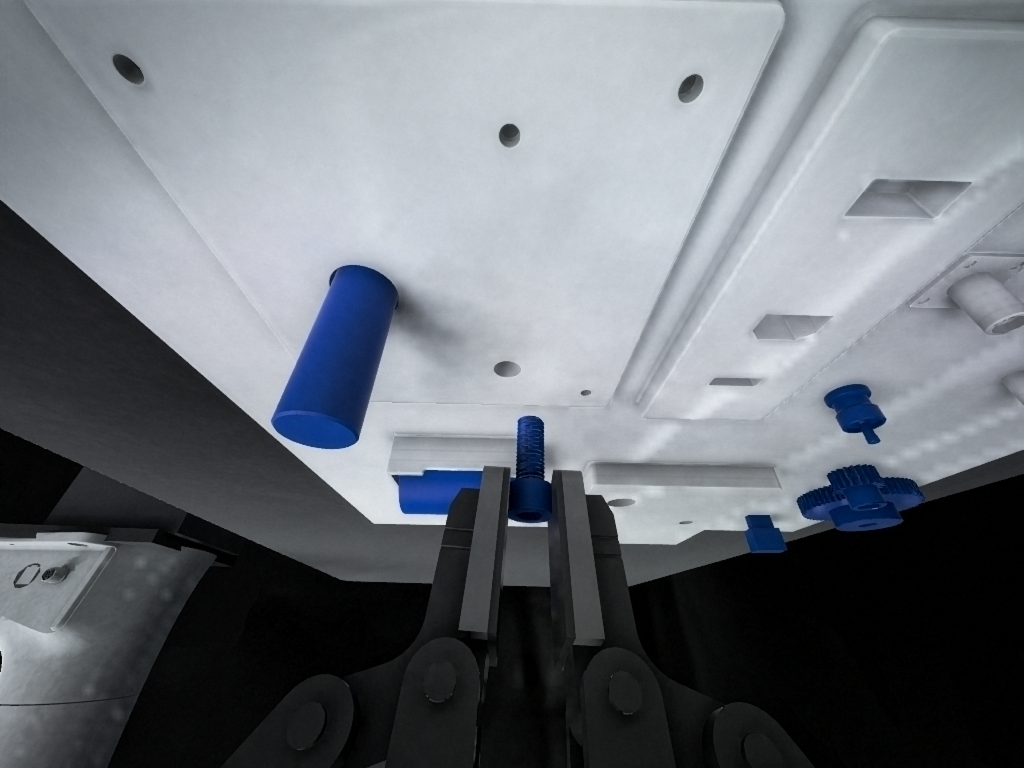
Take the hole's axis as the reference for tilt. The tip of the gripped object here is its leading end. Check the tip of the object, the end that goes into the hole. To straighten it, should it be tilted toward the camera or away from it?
Toward the camera
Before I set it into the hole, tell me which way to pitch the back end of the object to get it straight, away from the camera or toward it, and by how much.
Away from the camera by 2°
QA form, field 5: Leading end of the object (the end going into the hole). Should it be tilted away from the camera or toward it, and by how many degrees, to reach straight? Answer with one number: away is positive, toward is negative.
-2°
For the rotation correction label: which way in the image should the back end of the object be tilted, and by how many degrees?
Right, 2°
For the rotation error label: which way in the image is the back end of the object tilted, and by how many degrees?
Left, 2°
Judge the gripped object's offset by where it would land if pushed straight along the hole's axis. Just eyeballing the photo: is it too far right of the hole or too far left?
It's too far right.
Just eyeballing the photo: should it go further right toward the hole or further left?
It should go further left.
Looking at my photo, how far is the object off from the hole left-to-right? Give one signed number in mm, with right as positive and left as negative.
+7.5 mm
